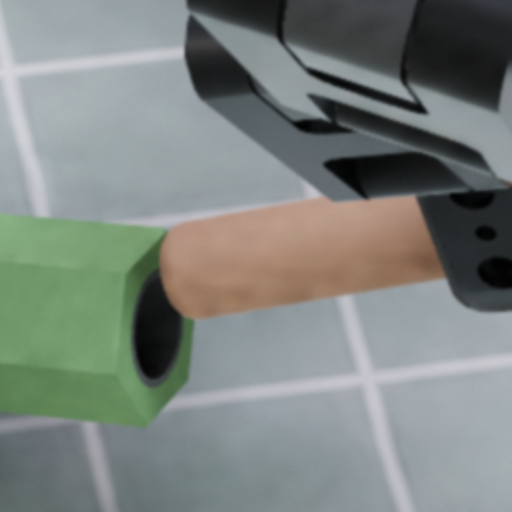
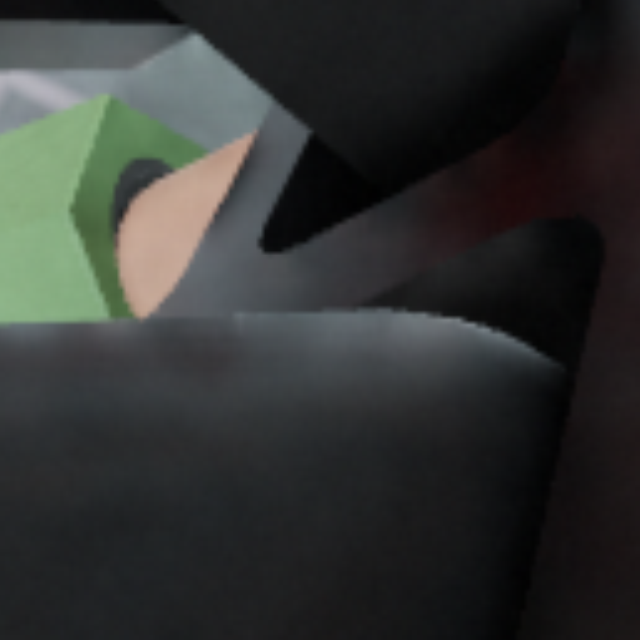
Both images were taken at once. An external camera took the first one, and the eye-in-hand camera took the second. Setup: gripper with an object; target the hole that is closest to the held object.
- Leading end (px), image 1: (174, 273)
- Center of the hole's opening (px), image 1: (157, 327)
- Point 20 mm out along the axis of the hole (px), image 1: (276, 339)
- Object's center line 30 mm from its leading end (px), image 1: (353, 242)
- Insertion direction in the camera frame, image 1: [-0.90, -0.08, 0.42]
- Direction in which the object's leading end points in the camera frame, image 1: [-0.89, 0.15, 0.43]
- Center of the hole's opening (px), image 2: (174, 260)
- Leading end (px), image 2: (170, 280)
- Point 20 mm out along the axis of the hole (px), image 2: (376, 188)
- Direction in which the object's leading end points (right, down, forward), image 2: [-0.73, 0.38, 0.56]
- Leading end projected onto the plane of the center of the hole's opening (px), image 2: (123, 297)
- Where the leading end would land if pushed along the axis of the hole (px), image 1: (147, 271)

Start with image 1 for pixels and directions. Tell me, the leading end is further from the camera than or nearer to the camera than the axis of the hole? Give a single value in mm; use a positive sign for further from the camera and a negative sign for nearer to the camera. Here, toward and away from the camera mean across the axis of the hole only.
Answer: -6

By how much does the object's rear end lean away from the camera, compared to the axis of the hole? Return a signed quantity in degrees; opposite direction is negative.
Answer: -1

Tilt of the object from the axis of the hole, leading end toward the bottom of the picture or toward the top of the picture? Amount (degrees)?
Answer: Down, 14°

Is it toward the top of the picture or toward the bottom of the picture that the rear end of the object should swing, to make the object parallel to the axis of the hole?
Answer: Down

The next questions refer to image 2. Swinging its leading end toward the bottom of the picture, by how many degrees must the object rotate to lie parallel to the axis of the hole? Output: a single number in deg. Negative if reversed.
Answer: -4

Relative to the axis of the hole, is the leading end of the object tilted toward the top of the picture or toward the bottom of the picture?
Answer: Down
